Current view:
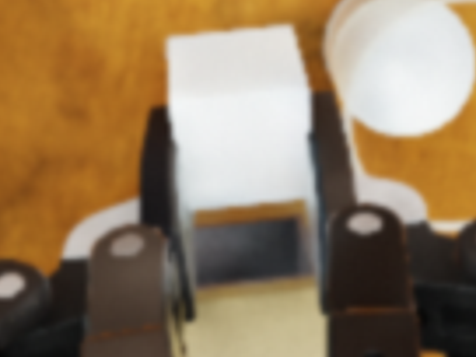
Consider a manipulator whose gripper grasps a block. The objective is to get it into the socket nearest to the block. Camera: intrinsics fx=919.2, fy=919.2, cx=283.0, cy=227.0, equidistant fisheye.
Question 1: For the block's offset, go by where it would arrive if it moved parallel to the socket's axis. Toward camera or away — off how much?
4 mm toward the camera.
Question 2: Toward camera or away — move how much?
4 mm away from the camera.
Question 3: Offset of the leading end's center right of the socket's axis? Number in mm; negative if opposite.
+2
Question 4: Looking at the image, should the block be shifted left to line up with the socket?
Yes
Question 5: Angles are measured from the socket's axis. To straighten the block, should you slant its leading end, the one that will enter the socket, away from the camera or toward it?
toward
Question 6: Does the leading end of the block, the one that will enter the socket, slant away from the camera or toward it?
away
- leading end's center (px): (243, 167)
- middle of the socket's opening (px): (242, 250)
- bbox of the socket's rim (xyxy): [179, 217, 313, 288]
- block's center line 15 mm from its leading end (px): (237, 103)
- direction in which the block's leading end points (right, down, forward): [0.04, 0.77, 0.64]
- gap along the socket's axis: 20 mm
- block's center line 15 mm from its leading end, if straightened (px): (237, 95)
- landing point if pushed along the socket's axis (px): (251, 258)
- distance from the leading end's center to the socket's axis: 4 mm
